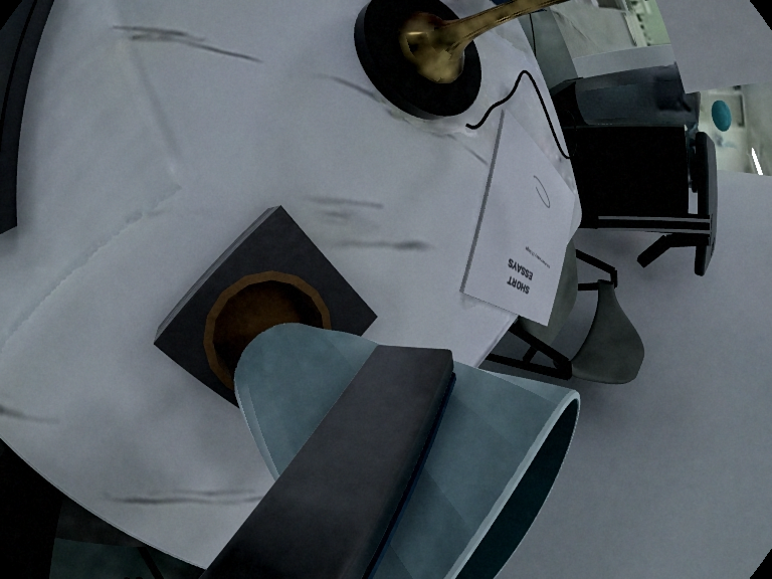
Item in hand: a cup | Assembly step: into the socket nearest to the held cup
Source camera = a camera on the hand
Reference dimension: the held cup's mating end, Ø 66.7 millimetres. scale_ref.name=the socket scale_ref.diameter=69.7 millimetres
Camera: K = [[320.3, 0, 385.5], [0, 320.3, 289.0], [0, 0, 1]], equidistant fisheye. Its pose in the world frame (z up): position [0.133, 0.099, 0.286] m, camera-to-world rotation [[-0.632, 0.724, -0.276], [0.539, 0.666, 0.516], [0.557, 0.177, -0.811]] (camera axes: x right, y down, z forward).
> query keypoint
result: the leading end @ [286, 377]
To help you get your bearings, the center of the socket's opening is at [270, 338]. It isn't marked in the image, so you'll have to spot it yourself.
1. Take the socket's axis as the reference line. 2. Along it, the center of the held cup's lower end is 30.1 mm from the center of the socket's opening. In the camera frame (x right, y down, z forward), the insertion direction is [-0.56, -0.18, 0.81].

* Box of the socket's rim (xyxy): [212, 279, 324, 391]
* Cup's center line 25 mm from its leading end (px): [311, 397]
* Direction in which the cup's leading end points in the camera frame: [-0.69, -0.16, 0.71]
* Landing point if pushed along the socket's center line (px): [272, 356]

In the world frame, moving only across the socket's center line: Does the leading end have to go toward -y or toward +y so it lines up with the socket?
-y

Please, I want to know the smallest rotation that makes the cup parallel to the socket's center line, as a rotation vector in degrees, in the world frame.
[7, 7, 0]

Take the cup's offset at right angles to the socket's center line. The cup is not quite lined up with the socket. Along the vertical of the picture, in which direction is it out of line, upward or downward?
Downward

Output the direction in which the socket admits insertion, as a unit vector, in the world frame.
[0.00, 0.00, -1.00]
